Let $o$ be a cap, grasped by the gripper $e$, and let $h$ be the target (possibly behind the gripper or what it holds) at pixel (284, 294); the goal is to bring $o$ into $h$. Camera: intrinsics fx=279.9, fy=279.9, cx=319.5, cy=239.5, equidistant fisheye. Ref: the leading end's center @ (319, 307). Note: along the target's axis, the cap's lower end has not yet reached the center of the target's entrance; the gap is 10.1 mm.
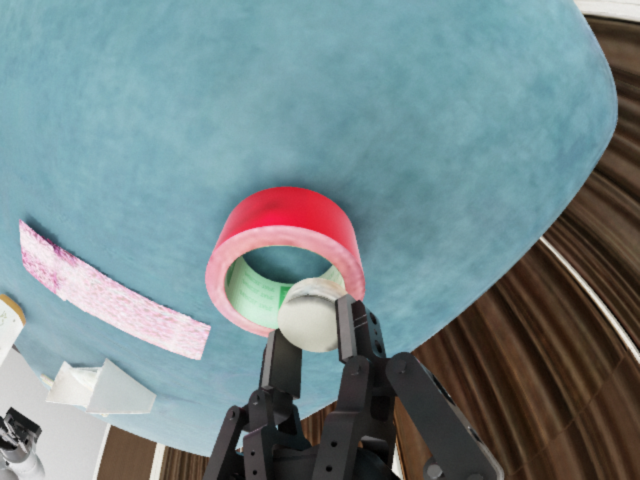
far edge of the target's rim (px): (285, 330)
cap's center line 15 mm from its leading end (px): (314, 322)
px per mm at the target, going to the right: 1.6
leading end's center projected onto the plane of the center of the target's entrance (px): (318, 294)
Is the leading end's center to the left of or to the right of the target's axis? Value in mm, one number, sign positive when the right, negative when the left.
21
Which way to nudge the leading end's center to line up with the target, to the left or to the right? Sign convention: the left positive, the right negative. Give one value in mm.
21
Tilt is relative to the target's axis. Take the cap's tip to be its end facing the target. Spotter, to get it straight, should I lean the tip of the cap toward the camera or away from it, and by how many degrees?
Toward the camera, 13°
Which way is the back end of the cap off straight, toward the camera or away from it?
Toward the camera, by 13°.
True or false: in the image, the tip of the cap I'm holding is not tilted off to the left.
True
